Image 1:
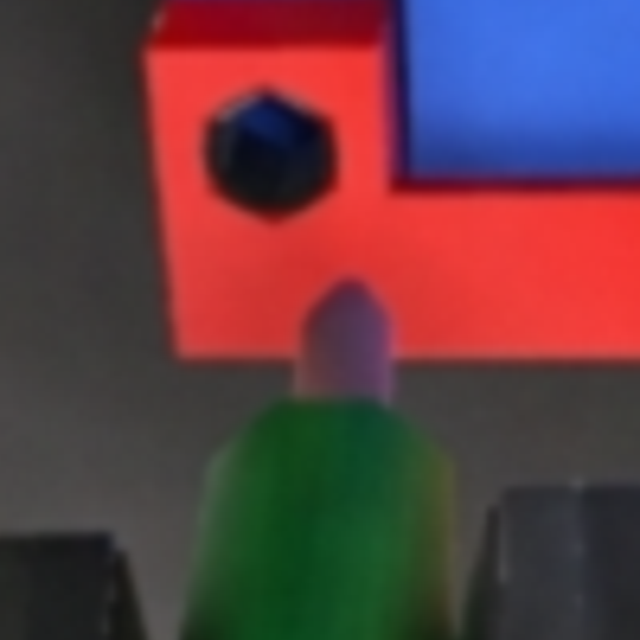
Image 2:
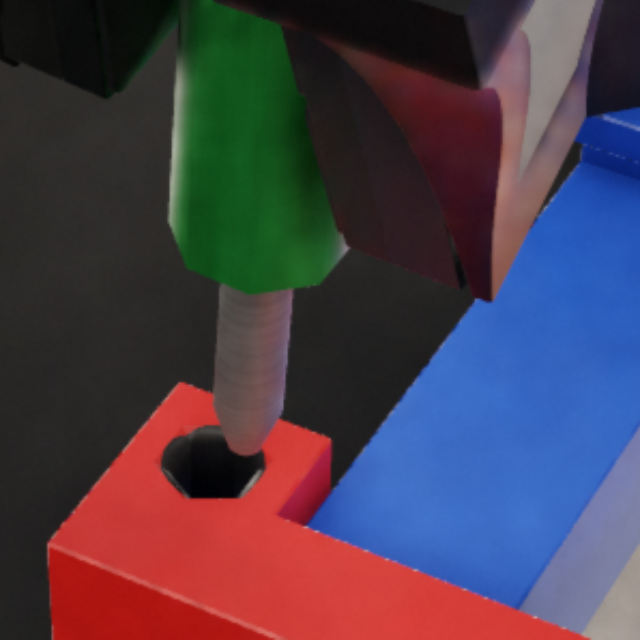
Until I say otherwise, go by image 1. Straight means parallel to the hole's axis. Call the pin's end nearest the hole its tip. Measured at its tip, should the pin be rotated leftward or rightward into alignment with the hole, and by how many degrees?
Rightward, 3°
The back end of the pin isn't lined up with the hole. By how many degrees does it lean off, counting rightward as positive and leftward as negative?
+3°
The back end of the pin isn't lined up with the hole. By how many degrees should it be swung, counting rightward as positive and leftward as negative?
-3°
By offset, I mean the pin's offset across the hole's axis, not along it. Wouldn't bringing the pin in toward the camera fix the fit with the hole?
Yes
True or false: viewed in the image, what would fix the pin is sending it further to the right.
False
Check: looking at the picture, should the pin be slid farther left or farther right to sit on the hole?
Farther left
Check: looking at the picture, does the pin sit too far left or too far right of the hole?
Too far right
